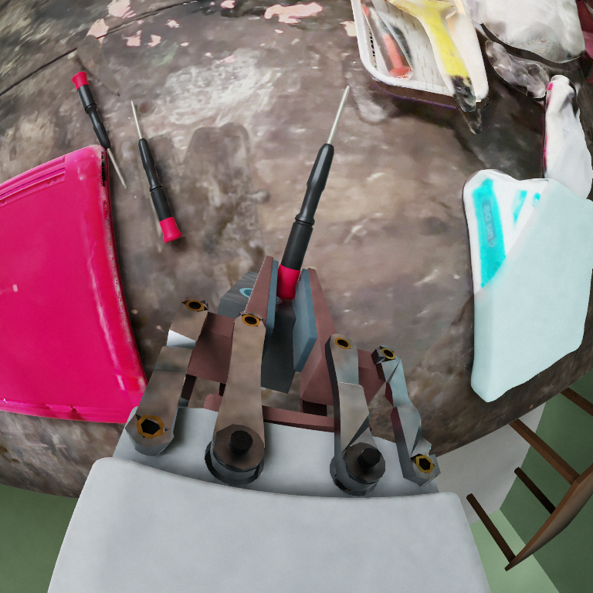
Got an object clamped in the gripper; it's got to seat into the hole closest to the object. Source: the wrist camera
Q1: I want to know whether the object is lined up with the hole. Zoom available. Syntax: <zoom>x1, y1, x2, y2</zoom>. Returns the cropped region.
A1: <zoom>190, 200, 330, 340</zoom>
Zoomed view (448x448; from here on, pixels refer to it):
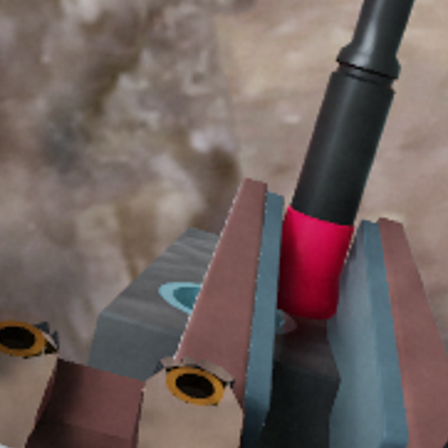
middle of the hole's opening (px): [228, 306]
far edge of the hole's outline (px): [233, 294]
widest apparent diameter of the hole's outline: 115 px
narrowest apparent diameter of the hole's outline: 29 px
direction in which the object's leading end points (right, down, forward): [-0.29, 0.93, 0.23]

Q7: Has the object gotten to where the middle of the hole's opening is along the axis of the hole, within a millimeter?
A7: no
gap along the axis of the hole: 3.7 mm
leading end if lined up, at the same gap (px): [233, 286]
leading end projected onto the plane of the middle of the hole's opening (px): [288, 324]
